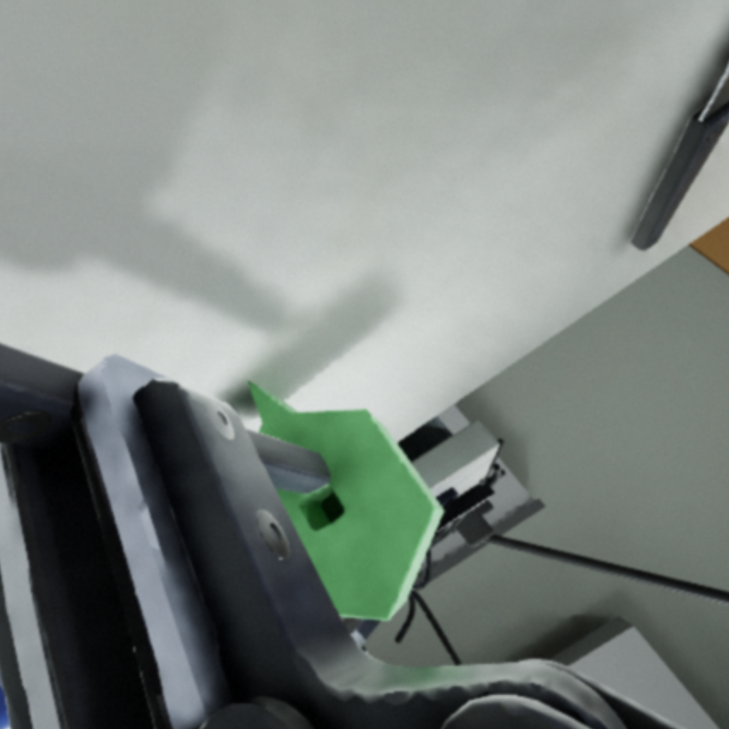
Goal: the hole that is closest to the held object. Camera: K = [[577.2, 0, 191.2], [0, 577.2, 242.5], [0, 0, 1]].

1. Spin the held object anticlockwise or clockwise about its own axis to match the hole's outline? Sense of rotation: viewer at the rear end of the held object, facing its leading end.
Anticlockwise

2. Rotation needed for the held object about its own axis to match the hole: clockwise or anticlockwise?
Anticlockwise

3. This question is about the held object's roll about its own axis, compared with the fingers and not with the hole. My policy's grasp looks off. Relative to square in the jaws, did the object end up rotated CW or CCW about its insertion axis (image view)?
CW

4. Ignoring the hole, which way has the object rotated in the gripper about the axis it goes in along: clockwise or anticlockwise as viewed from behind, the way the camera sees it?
clockwise

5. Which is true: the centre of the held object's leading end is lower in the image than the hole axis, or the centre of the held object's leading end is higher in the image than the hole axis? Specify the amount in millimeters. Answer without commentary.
Higher, 7 mm

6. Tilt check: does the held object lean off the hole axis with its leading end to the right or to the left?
Right

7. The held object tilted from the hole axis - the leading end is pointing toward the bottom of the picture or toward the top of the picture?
Down

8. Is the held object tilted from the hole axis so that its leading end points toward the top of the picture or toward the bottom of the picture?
Down

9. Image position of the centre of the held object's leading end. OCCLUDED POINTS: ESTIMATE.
[314, 473]

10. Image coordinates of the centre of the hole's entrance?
[320, 506]

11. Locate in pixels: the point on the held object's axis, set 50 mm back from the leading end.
[220, 448]

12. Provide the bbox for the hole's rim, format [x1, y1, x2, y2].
[299, 483, 344, 530]

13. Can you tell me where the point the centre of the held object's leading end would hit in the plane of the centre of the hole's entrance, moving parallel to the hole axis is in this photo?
[320, 475]

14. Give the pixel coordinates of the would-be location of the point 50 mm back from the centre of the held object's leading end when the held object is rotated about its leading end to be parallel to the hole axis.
[249, 456]
